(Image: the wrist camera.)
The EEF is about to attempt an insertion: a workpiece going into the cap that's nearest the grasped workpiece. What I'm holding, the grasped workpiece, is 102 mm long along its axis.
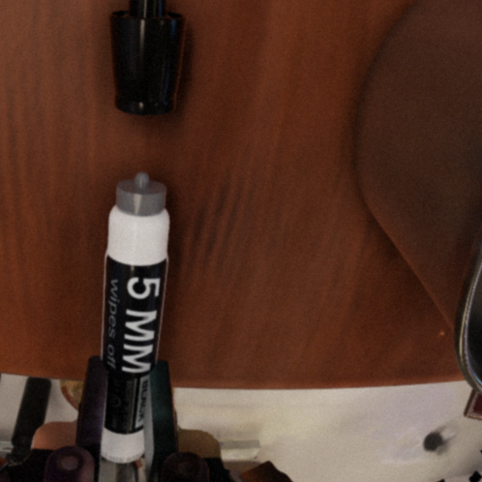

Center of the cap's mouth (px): [144, 106]
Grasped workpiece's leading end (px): [142, 172]
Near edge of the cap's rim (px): [144, 115]
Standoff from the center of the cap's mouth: 17 mm
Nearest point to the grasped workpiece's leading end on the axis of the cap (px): [142, 168]
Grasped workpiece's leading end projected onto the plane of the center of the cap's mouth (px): [145, 108]

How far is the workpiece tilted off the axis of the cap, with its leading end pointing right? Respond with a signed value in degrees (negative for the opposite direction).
1

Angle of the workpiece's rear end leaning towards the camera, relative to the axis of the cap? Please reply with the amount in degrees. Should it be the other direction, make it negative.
9

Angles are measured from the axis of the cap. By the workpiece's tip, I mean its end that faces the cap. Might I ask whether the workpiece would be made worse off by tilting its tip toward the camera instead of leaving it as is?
No

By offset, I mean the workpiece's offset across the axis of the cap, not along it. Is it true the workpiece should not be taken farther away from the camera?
No

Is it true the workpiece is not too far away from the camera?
Yes
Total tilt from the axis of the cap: 9 deg
